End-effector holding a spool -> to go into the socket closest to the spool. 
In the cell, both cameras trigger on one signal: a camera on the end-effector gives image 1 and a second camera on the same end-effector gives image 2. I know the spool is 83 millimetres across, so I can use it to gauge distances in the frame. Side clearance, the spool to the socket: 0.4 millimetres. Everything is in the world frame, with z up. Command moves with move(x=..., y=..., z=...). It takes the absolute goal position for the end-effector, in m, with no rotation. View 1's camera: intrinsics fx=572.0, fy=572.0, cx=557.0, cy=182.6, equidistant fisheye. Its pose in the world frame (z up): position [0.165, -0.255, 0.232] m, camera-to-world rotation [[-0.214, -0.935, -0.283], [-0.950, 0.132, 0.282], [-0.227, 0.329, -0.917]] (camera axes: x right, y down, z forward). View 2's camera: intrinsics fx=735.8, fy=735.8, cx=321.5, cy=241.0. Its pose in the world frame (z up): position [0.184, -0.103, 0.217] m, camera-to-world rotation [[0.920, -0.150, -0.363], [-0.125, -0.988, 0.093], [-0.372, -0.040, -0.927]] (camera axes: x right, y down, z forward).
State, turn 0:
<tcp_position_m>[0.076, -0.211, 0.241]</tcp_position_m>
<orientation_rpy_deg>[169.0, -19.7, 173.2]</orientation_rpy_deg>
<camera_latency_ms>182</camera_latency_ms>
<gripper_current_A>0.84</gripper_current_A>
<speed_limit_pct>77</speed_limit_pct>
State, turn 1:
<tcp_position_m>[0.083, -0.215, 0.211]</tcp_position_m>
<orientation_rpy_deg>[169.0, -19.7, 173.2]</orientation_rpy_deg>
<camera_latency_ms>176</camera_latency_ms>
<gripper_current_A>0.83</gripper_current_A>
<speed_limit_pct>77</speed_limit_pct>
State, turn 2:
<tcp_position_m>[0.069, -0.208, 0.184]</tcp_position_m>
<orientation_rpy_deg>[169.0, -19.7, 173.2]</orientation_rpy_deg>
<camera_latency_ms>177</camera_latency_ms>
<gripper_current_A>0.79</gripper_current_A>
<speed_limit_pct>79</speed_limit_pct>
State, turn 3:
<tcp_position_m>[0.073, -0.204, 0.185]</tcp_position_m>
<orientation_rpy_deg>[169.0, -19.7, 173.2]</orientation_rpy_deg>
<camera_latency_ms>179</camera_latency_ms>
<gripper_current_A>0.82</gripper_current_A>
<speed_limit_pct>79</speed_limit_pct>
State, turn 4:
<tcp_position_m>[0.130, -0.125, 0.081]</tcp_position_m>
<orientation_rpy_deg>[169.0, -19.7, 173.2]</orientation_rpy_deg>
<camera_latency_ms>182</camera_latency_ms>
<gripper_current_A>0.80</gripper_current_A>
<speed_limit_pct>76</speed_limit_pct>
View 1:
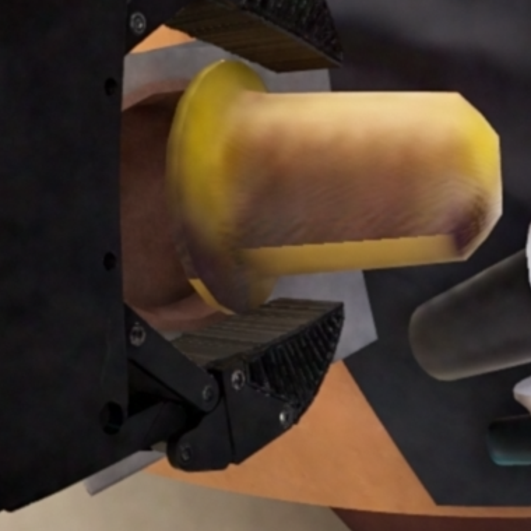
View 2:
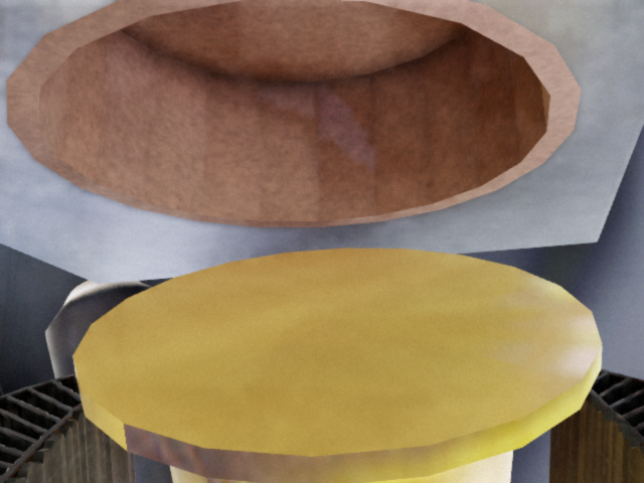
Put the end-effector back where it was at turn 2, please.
move(x=0.069, y=-0.208, z=0.184)

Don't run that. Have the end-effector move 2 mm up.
move(x=0.130, y=-0.125, z=0.083)
